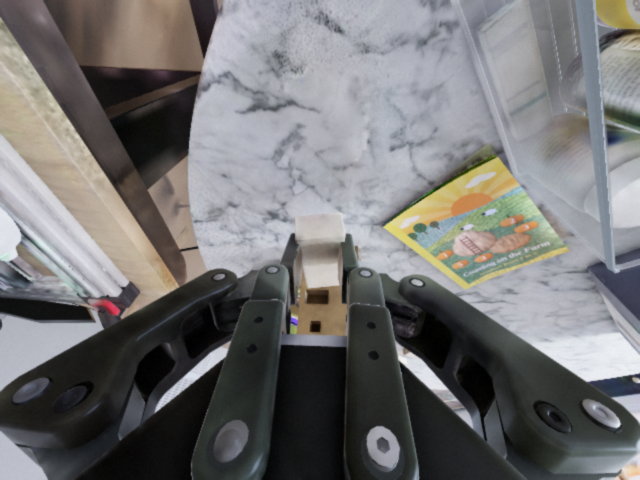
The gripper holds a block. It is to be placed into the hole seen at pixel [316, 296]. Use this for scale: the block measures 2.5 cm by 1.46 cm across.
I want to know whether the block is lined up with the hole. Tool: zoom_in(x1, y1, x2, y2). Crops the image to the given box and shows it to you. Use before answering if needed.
zoom_in(250, 210, 410, 370)
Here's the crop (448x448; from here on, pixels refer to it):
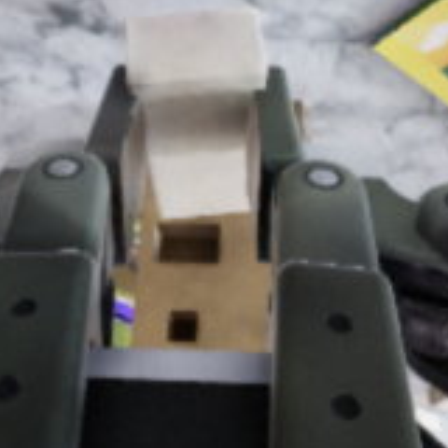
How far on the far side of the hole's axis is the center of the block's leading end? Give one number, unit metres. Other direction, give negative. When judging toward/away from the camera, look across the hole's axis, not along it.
-0.010
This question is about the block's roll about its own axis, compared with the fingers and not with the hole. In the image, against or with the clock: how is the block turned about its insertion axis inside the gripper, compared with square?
against the clock
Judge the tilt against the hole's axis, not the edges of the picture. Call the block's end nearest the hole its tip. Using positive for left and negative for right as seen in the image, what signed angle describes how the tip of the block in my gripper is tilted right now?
2°
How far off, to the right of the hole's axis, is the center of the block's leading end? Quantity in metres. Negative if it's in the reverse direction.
0.009
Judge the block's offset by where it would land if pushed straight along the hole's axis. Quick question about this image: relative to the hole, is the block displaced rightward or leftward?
It's displaced rightward.
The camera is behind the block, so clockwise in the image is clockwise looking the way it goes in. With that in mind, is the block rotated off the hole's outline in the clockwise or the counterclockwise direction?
It's rotated off in the counterclockwise direction.
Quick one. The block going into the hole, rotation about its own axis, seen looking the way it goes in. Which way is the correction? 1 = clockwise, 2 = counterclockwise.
1
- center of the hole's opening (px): x=186, y=243
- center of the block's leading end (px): x=203, y=191
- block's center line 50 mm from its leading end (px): x=198, y=108
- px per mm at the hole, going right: 2.6
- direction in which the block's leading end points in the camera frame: [0.03, 0.49, 0.87]
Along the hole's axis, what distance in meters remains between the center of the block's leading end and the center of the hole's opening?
Can't tell exactly at this size: roughly 0.062 to 0.090 m. A closer look would settle it.
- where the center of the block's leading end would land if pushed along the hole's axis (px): x=214, y=262
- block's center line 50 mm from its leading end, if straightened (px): x=190, y=110
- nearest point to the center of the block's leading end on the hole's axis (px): x=165, y=166
